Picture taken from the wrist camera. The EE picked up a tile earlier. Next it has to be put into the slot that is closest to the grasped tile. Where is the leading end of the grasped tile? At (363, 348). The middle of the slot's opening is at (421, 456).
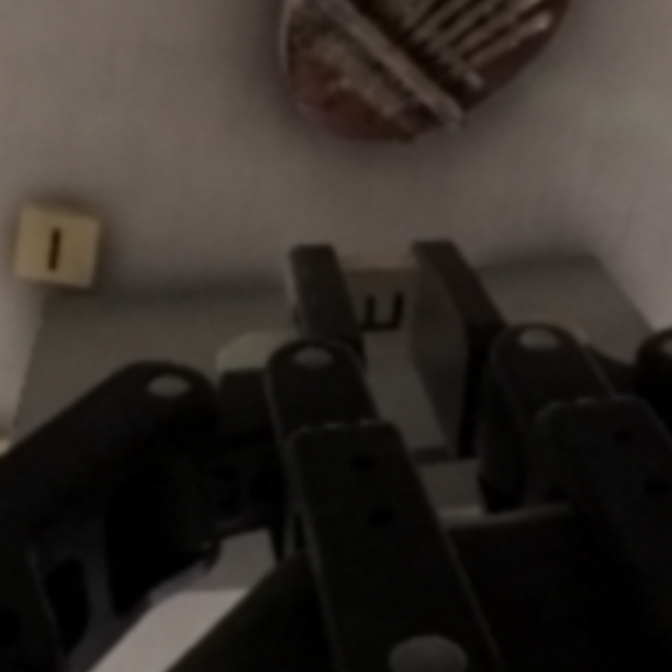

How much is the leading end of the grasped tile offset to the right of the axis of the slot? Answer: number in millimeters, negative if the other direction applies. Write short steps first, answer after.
Leading end at (363, 348), slot at (421, 456)
Gap along the axis ≈ 24.5 mm
Pushed straight in, it lands at (361, 456)
Its miss has a component of 59.8 px left
Scale that way ≈ 5.27 px/mm
Offset = 59.8 / 5.27 = 11.3 mm
Answer: -11.3

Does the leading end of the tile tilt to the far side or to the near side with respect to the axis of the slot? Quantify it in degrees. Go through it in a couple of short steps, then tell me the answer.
If it were straight, the tile would be seen about 58° from end-on
It's seen about 49° from end-on
Its rear end leans 58 - 49 = 9° to the near side, so its leading end points to the far side
Answer: Far side, 9 degrees

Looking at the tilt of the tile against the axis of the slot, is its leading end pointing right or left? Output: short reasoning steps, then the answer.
Leading end at (363, 348)
10 mm back along its center line: (367, 305)
If it were straight, that would be at (363, 300)
The difference has a component of 4.3 px right
At about 5.79 px/mm, that's 4.3 / 5.79 = 0.7 mm
Its rear end leans asin(0.7 / 10) = 4° that way, so its leading end points left
Answer: Left
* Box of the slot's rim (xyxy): [367, 442, 475, 471]
